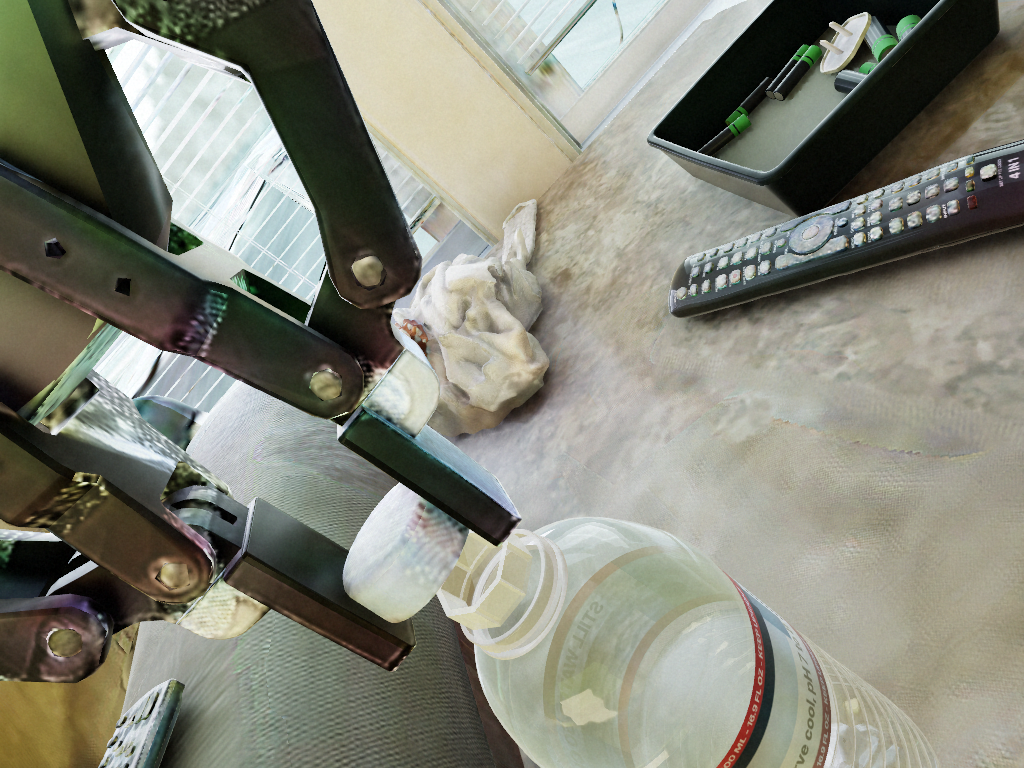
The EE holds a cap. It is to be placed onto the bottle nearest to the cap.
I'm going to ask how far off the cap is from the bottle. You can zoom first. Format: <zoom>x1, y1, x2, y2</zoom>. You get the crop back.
<zoom>340, 440, 620, 720</zoom>
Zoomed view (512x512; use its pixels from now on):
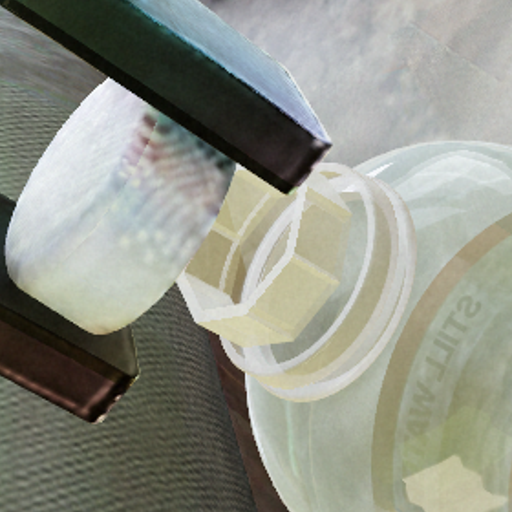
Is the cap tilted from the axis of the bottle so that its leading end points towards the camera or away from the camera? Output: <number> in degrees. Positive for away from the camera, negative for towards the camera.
-9.1
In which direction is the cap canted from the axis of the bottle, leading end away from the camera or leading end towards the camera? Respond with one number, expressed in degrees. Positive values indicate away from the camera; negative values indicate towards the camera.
-9.1
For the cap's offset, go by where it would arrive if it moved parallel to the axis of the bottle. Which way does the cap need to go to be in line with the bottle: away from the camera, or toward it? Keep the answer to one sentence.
It needs to go away from the camera.
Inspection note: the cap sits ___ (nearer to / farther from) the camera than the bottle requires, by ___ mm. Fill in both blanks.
Nearer to, 5.4 mm
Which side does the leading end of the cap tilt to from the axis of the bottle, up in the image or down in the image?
Down
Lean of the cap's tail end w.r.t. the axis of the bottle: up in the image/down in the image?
Up
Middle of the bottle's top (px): [239, 233]
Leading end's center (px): [158, 215]
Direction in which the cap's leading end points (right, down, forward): [0.73, 0.59, 0.34]
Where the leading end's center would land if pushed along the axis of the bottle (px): [253, 268]
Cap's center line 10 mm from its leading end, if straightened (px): [85, 174]
